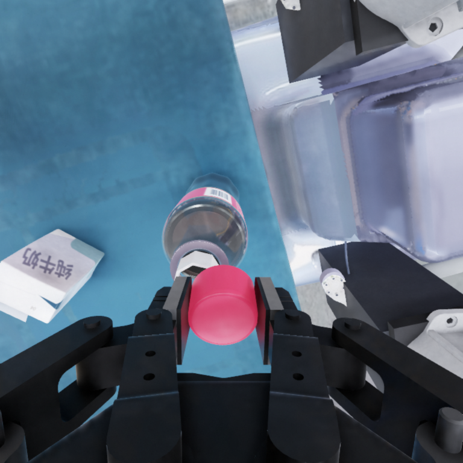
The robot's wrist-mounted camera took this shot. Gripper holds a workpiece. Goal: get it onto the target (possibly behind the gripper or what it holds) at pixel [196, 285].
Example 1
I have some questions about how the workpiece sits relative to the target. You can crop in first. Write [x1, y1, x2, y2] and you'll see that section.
[110, 170, 290, 350]
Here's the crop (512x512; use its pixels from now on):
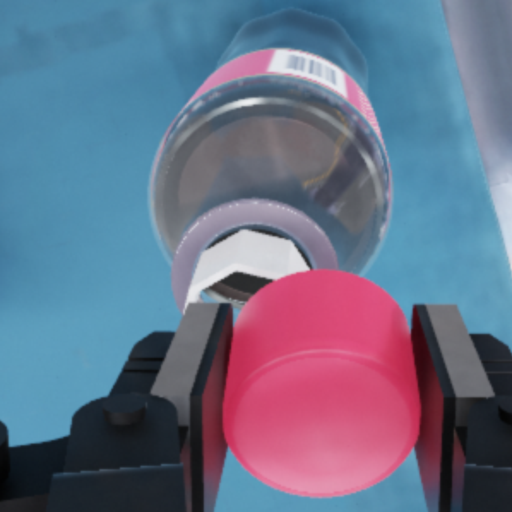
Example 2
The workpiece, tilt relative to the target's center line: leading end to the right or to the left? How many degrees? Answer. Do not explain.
Left, 2°
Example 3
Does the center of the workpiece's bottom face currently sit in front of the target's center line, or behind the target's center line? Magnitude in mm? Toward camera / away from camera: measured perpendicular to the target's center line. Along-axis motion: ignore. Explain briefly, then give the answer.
Leading end at (321, 345), target at (246, 326)
Gap along the axis ≈ 12.5 mm
Pushed straight on, it lands at (322, 314)
Its miss has a component of 20.3 px toward the viewer
Scale that way ≈ 5.07 px/mm
Offset = 20.3 / 5.07 = 4.0 mm
Final answer: In front, 4.0 mm
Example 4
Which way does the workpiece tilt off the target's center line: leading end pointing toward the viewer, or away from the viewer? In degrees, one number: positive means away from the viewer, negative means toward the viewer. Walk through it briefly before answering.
Leading end at (321, 345)
20 mm back along its center line: (321, 426)
If it were straight, that would be at (320, 407)
The difference has a component of 20.3 px away from the viewer
At about 5.97 px/mm, that's 20.3 / 5.97 = 3.4 mm
Its tail end leans asin(3.4 / 20) = 10° that way, so its leading end points toward the viewer
Final answer: -10
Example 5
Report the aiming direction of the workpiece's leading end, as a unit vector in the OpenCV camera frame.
[-0.03, -0.45, 0.89]
